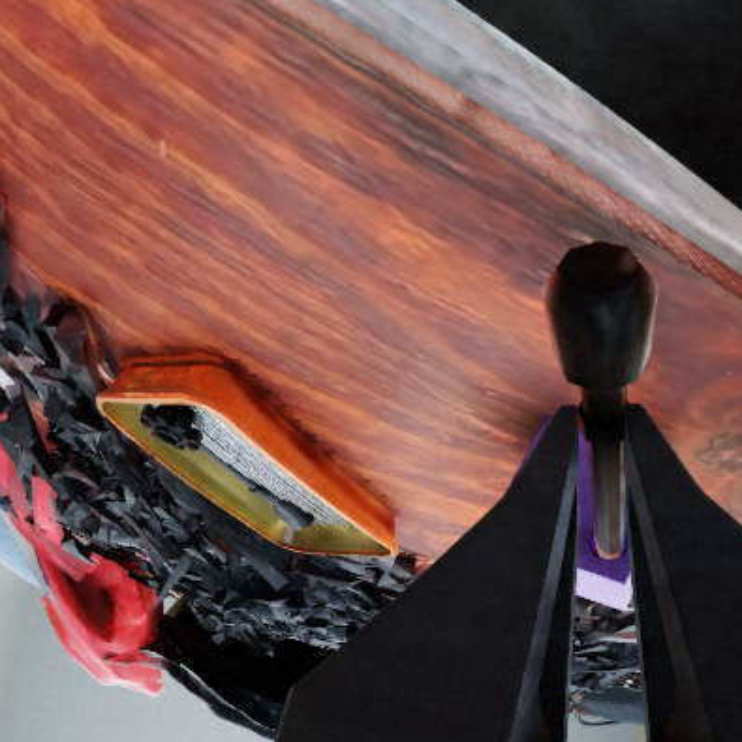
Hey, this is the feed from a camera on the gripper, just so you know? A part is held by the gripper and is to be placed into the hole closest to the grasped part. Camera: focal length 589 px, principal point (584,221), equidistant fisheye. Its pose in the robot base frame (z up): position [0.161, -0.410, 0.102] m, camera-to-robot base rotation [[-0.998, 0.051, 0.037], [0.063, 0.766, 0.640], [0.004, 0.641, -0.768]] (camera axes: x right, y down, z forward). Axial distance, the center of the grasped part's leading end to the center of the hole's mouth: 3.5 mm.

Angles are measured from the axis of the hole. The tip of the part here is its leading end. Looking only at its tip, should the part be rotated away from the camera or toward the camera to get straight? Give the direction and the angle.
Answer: Away from the camera, 4°

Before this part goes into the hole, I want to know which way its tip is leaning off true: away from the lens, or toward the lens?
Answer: Toward the lens

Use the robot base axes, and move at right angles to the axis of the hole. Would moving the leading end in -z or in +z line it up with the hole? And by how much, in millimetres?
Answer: -z, 2.9 mm

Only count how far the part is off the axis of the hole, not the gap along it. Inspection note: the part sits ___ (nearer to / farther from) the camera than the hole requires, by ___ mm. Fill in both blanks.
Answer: Nearer to, 2.9 mm

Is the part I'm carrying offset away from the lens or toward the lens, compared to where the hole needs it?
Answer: It's offset toward the lens.

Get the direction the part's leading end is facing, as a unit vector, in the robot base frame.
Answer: [0.01, 1.00, 0.08]

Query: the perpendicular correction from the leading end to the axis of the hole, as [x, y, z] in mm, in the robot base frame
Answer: [0.2, 0.0, -2.9]

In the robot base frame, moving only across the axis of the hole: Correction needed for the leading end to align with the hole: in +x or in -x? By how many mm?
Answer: +x, 0.2 mm

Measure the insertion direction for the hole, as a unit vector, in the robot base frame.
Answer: [0.01, 1.00, 0.00]

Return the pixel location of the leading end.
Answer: (609,548)

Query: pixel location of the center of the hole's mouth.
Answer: (609,542)

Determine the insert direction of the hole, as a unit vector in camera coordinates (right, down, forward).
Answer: [0.05, 0.77, 0.64]

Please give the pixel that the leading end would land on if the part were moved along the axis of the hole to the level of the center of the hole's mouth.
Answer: (610,551)
